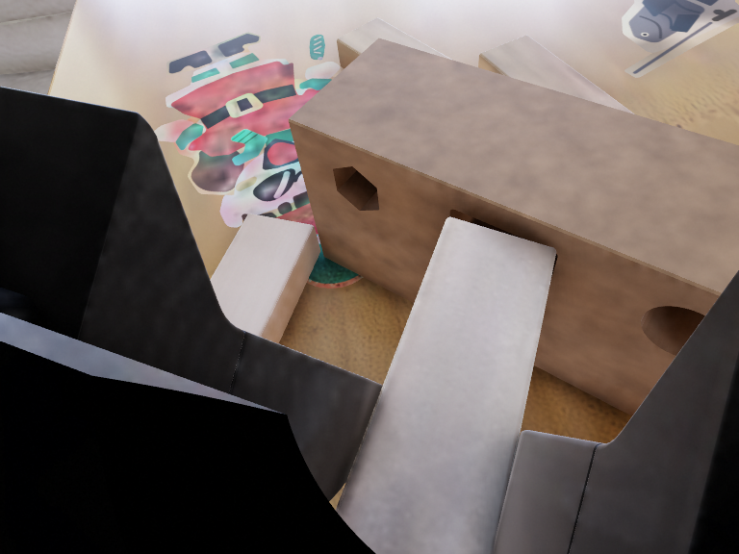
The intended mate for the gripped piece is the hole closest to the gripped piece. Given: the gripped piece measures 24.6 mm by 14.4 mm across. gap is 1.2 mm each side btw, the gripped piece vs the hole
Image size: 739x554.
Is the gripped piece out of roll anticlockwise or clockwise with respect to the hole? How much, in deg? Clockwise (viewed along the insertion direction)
Clockwise, 7.6 deg
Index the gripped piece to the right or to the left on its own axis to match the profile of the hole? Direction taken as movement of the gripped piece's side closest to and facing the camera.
Left
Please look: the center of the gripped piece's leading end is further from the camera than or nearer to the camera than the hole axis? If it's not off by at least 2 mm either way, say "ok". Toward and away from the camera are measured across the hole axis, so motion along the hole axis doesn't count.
Nearer
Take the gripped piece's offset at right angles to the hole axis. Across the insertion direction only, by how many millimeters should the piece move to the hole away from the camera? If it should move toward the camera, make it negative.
+5.1 mm
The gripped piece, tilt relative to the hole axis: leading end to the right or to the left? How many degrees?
Left, 13.8 deg
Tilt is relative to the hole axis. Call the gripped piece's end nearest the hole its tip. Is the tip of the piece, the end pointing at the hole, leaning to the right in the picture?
No
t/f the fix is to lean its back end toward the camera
false
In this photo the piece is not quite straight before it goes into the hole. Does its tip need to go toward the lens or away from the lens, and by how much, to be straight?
Toward the lens, 8.1°
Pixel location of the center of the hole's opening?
(498, 252)
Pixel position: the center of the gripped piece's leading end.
(493, 252)
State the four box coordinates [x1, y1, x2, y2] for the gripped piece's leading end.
[436, 215, 558, 287]
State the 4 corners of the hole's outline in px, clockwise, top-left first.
(450, 207), (558, 253), (546, 296), (448, 251)
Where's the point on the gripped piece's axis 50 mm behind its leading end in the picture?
(434, 457)
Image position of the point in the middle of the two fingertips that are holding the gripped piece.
(435, 439)
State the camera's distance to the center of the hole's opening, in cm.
13.5 cm
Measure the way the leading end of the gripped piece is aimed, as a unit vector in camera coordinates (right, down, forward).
[0.34, -0.74, 0.58]
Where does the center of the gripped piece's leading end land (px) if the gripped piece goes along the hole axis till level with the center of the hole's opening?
(502, 239)
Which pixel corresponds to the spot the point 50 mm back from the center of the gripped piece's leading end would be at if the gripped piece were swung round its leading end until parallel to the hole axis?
(367, 432)
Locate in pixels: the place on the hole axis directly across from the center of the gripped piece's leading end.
(489, 265)
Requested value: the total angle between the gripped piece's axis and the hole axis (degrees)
15.9 deg
